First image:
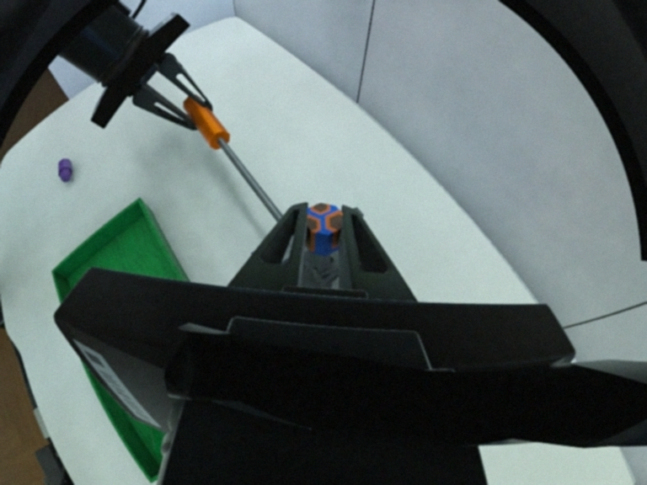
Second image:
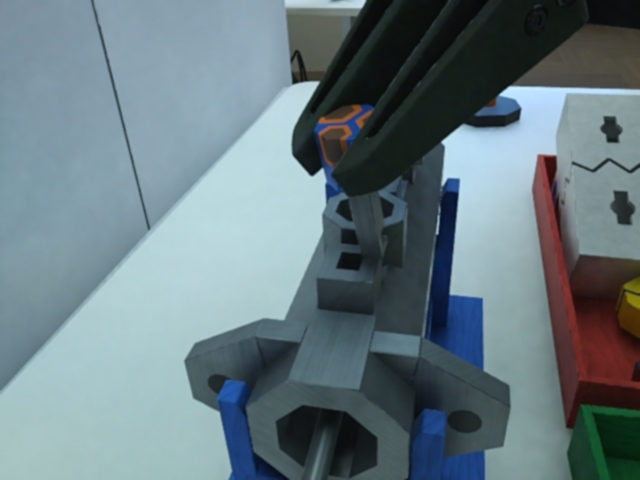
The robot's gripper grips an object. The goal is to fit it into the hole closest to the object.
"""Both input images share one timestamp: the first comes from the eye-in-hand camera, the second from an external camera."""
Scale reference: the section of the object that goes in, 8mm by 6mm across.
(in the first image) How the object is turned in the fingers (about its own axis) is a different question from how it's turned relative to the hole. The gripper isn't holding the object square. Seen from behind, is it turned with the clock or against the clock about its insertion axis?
It's turned against the clock.
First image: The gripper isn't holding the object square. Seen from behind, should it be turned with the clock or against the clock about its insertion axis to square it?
It should be turned with the clock.
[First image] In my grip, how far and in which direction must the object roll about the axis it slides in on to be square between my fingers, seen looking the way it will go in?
35.2° clockwise
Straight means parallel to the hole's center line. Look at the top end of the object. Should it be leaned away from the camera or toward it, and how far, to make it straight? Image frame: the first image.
Toward the camera, 12.3 degrees
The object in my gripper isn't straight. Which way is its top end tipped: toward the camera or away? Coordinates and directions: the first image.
Away from the camera.
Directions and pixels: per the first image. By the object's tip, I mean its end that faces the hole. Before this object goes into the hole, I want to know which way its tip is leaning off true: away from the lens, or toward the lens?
Toward the lens
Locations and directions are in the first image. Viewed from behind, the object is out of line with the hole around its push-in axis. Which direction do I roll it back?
Counterclockwise
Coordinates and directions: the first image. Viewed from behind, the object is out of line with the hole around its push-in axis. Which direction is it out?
Clockwise
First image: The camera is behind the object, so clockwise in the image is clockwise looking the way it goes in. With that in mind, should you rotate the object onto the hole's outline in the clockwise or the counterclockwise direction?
Rotate it in the counterclockwise direction.
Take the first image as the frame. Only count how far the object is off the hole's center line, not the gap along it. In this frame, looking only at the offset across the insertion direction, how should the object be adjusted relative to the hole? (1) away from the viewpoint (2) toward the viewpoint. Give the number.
1
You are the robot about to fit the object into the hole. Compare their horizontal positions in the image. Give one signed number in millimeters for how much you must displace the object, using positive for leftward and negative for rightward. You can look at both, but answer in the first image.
-2 mm
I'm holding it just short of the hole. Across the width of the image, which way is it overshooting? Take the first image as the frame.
To the left.
